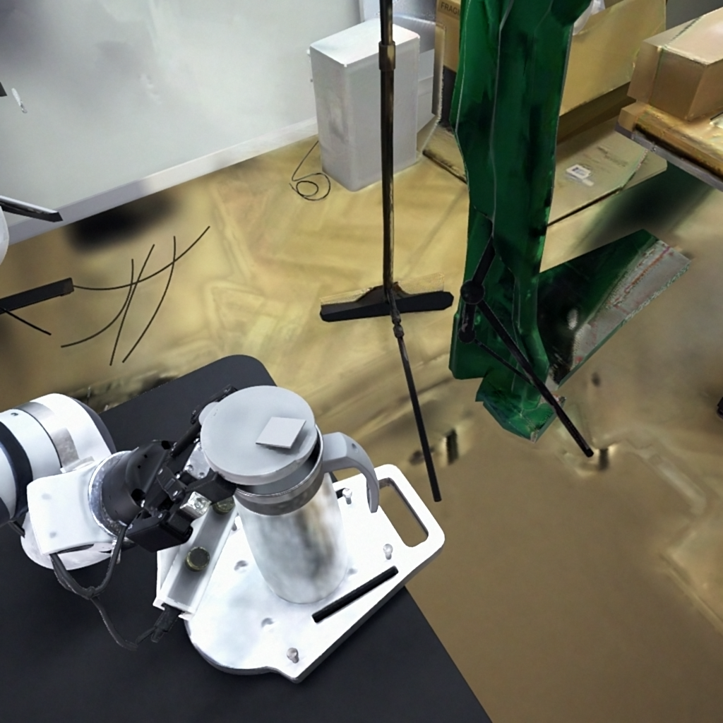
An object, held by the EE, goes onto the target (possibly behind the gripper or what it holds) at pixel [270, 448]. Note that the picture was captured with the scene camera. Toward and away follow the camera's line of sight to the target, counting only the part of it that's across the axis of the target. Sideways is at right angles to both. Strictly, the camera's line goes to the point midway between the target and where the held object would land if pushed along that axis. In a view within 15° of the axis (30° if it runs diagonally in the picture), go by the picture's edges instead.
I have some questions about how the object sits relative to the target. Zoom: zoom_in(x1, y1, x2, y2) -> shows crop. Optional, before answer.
zoom_in(180, 350, 410, 580)
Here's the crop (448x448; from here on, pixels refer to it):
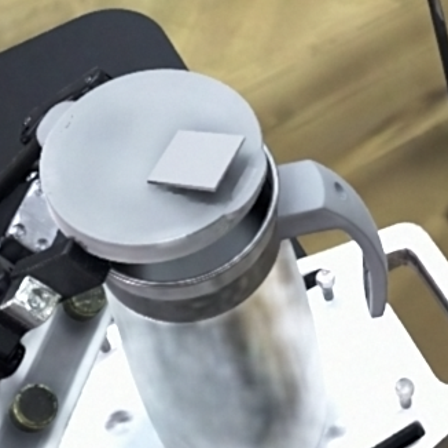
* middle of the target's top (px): (175, 192)
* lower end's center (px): (156, 170)
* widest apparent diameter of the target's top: 213 px
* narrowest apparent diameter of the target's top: 174 px
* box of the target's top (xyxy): [72, 107, 278, 286]
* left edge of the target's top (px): (73, 227)
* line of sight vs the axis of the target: 33°
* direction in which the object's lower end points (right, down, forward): [0.02, 0.70, 0.72]
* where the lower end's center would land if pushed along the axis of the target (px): (160, 184)
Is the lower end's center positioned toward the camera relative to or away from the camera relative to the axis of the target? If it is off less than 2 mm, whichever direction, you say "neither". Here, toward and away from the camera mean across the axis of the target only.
away
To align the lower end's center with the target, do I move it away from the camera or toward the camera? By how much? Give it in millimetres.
5.7 mm toward
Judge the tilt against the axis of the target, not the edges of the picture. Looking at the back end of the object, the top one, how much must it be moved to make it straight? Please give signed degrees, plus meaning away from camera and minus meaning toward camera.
-4°
